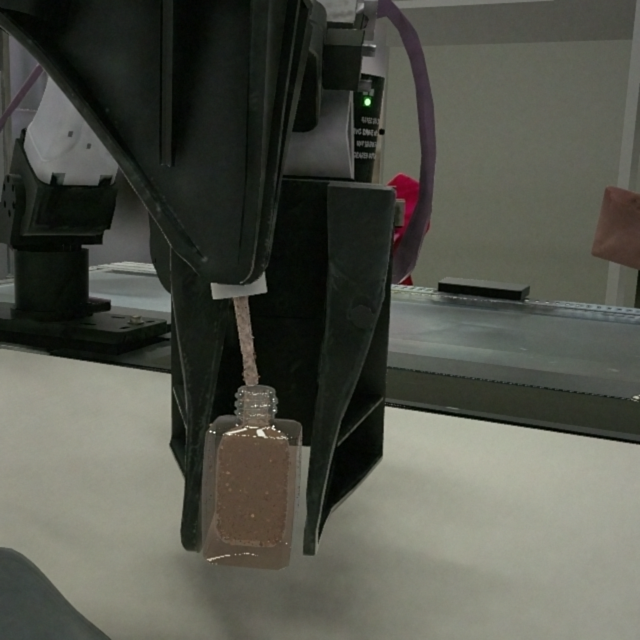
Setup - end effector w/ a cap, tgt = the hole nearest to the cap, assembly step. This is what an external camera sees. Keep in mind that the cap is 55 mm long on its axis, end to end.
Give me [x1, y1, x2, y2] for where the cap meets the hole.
[180, 290, 340, 450]
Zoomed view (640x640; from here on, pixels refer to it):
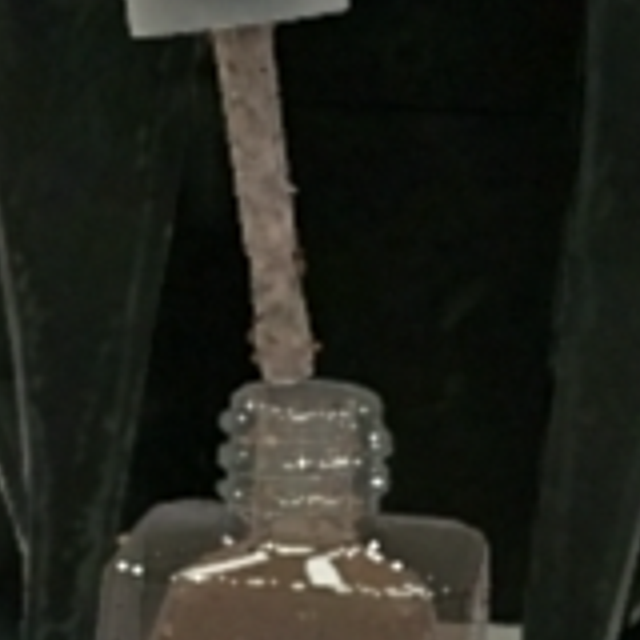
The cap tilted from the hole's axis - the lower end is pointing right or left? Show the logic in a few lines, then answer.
Lower end at (293, 384)
20 mm back along its center line: (255, 94)
If it were straight, that would be at (300, 96)
The difference has a component of 45.5 px left
At about 14.85 px/mm, that's 45.5 / 14.85 = 3.1 mm
Its upper end leans asin(3.1 / 20) = 9° that way, so its lower end points right
So: Right
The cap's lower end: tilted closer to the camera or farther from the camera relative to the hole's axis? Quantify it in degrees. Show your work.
If it were straight, the cap would be seen about 75° from end-on
It's seen about 82° from end-on
Its upper end leans 82 - 75 = 7° farther from the camera, so its lower end points closer to the camera
So: 7° closer
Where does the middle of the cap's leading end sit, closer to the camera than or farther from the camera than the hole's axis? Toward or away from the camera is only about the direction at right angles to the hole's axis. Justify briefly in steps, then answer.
Lower end at (293, 384), hole at (306, 398)
Gap along the axis ≈ 2.5 mm
Pushed straight in, it lands at (292, 418)
Its miss has a component of 20.6 px closer to the camera
Scale that way ≈ 3.94 px/mm
Offset = 20.6 / 3.94 = 5.2 mm
So: Closer
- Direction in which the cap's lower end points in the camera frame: [0.13, 0.99, 0.07]
